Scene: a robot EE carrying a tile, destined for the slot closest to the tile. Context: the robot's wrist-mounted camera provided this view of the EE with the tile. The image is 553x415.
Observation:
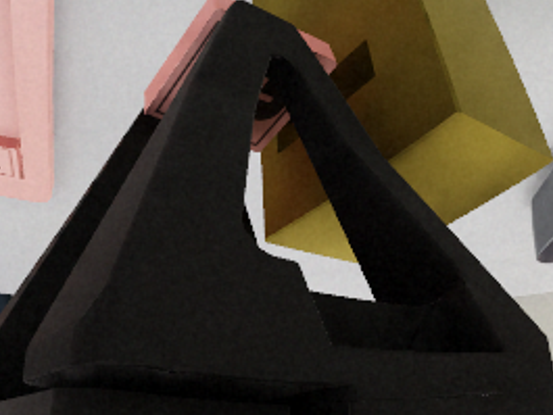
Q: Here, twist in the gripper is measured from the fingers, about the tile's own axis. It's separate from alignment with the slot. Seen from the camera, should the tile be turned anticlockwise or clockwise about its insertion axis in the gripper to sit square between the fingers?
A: Clockwise
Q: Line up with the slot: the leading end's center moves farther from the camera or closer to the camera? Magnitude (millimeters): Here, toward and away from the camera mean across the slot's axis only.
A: farther, 0.8 mm
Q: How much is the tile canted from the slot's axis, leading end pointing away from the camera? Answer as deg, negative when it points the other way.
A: 1.2
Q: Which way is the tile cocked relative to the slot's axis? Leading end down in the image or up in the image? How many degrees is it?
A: up, 0.9°
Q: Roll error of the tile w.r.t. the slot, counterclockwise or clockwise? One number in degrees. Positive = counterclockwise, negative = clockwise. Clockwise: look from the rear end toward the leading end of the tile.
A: 10.9
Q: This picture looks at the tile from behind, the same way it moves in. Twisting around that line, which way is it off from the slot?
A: Counterclockwise.
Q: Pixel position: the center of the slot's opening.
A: (320, 99)
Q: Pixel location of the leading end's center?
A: (293, 101)
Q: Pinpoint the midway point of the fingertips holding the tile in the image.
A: (219, 60)
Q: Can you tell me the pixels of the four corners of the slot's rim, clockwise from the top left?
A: (275, 118), (366, 38), (375, 76), (277, 154)
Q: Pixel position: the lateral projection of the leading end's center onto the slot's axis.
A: (296, 89)
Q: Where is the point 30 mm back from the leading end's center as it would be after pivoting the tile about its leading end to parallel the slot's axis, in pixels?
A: (176, 52)
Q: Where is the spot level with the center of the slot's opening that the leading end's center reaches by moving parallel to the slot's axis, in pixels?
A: (317, 111)
